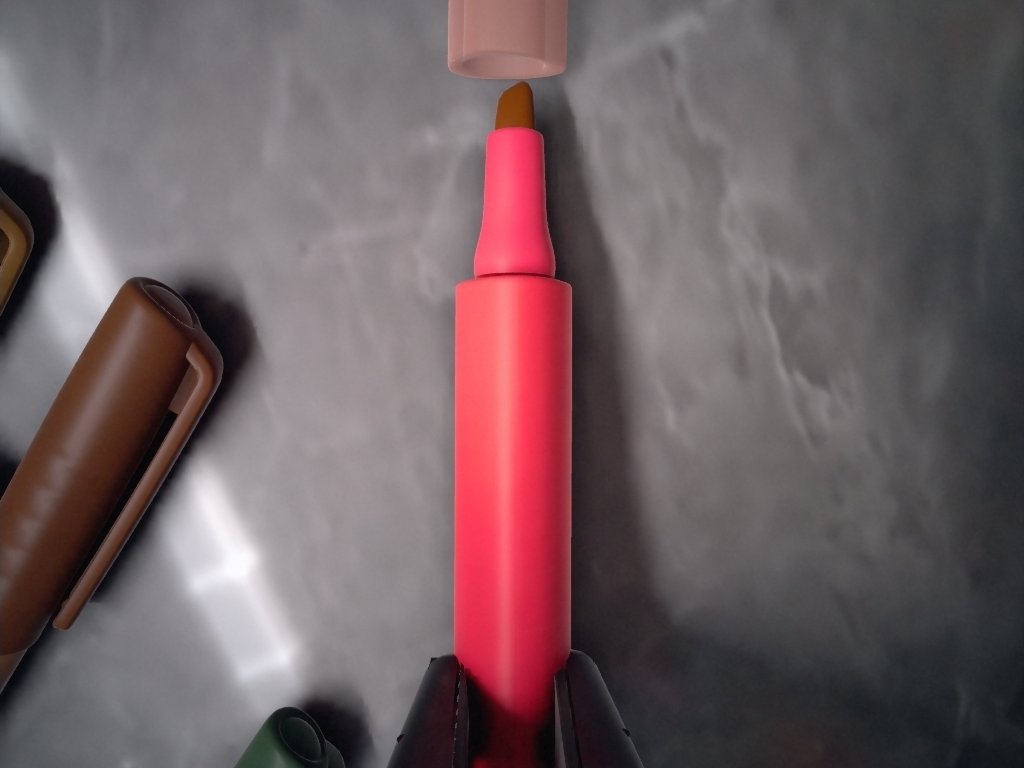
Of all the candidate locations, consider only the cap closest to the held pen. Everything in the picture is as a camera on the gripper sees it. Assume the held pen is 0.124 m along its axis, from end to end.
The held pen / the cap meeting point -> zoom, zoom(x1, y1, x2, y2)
zoom(340, 20, 660, 340)
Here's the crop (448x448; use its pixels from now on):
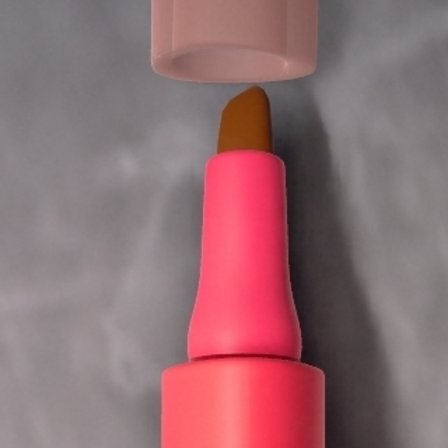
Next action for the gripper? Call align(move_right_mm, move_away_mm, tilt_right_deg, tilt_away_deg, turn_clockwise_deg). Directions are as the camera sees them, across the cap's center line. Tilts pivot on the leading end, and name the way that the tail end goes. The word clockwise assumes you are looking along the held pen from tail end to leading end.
align(-2.0, 0.5, -1, 10, 0)
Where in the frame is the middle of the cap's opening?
(229, 66)
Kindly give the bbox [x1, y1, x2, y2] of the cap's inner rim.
[172, 51, 286, 79]
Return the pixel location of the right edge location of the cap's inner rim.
(287, 67)
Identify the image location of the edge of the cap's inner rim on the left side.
(171, 64)
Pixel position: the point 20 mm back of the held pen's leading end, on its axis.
(249, 300)
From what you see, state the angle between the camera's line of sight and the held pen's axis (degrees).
68
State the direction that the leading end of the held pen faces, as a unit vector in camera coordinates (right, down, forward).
[0.00, -1.00, -0.01]
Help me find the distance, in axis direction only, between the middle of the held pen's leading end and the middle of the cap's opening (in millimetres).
2
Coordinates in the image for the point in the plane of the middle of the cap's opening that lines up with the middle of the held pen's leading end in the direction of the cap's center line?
(250, 65)
